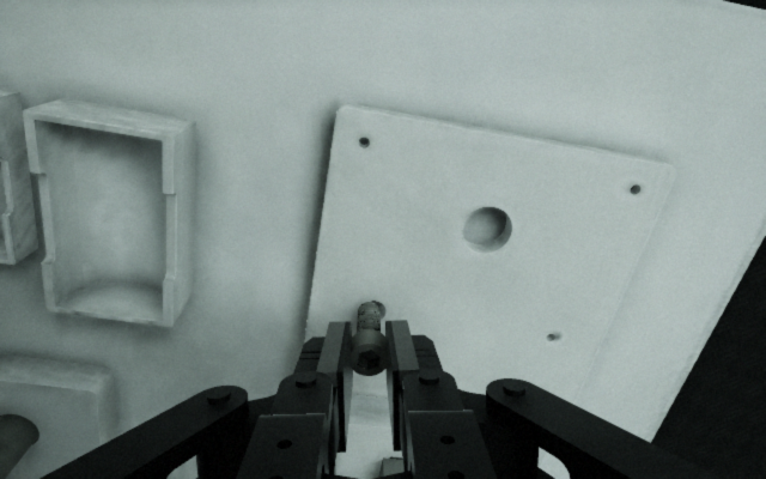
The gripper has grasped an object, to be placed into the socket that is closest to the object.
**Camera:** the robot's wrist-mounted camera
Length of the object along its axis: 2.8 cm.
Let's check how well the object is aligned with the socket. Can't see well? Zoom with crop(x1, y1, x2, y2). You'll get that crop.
crop(320, 250, 440, 370)
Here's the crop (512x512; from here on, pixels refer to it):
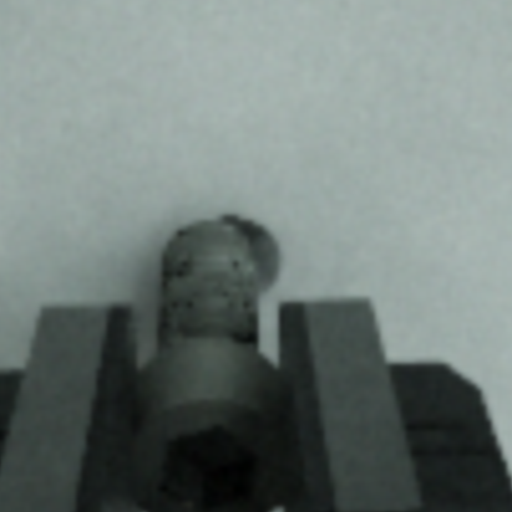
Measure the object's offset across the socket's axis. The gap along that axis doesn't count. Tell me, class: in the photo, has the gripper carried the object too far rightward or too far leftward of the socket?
It has carried it too far leftward.
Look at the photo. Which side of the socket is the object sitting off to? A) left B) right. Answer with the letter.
A
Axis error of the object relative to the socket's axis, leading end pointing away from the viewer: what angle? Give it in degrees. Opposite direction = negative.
1.2
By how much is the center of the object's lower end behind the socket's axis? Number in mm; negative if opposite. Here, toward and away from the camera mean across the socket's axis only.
-1.8
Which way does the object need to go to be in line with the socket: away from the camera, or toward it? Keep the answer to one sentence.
It needs to go away from the camera.
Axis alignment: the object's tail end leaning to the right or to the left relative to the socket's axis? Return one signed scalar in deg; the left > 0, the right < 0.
-0.1
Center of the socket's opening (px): (229, 262)
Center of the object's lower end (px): (208, 261)
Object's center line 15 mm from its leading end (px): (208, 366)
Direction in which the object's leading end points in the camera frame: [-0.03, -0.40, 0.92]
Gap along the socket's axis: 2.6 mm
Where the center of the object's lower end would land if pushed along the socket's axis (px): (208, 244)
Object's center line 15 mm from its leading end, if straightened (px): (208, 369)
